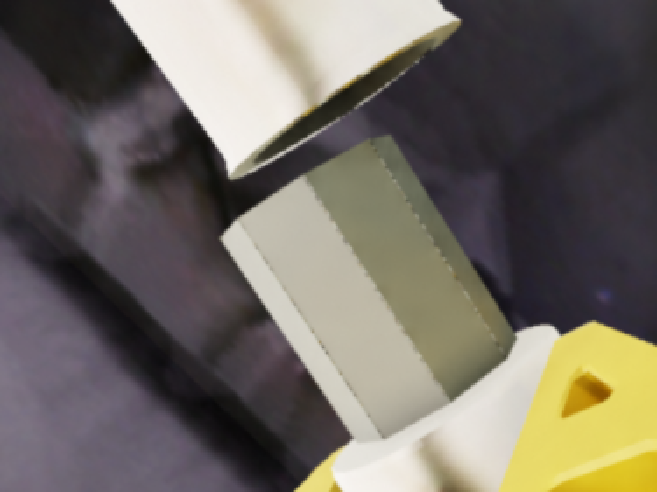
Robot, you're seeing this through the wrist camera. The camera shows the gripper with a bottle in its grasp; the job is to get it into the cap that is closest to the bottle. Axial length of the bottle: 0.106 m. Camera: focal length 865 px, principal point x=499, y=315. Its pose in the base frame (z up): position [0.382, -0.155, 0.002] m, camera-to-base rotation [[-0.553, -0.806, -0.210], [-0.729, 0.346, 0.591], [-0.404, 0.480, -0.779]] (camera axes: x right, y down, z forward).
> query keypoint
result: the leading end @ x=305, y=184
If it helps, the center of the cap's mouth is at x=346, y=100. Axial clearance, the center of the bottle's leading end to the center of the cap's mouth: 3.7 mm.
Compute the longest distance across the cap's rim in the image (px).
223 px
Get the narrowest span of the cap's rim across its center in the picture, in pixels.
21 px
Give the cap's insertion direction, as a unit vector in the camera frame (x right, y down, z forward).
[-0.55, -0.81, -0.21]
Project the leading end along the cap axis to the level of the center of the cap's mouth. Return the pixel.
x=280, y=148
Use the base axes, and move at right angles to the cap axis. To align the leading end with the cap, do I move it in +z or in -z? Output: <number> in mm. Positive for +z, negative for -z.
-3
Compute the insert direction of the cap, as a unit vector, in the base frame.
[1.00, 0.00, 0.00]
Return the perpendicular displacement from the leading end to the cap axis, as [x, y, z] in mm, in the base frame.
[0.0, -7.0, -2.6]
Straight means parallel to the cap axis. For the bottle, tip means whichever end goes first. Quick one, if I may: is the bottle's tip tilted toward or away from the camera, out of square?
Away
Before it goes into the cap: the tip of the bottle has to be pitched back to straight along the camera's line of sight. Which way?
Toward the lens
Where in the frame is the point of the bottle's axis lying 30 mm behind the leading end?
x=486, y=463
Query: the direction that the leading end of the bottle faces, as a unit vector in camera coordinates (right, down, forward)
[-0.53, -0.84, -0.13]
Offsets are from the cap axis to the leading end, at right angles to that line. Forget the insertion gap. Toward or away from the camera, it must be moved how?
Toward the camera
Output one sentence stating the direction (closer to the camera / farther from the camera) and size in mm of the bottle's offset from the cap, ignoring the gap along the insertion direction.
The bottle is 3 mm farther from the camera.
